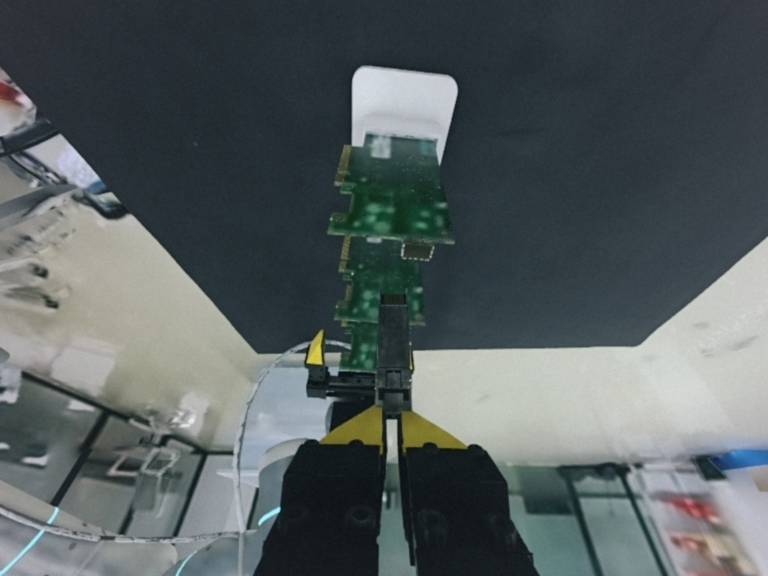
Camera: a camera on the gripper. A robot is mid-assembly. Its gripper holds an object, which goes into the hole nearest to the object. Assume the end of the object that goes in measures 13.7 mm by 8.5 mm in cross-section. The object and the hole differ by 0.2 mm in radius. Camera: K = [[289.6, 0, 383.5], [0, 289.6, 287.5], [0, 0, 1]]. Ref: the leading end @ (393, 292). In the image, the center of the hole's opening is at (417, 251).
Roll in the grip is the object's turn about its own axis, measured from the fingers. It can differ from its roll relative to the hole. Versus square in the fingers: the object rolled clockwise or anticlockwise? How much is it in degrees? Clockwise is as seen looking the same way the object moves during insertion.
Anticlockwise, 3°
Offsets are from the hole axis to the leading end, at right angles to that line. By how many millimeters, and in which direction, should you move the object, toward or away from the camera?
7.7 mm toward the camera
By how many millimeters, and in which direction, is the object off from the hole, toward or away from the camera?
7.7 mm away from the camera
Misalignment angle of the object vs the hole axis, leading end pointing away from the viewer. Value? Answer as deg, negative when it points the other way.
-3
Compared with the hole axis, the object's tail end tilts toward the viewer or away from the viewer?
Away
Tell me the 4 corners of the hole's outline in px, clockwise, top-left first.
(404, 243), (433, 245), (429, 259), (402, 257)
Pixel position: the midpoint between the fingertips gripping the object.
(391, 438)
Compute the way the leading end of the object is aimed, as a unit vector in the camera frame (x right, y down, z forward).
[0.02, -0.79, 0.61]
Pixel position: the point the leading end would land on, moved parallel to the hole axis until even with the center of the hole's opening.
(394, 263)
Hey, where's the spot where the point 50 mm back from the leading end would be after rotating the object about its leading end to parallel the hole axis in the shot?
(393, 395)
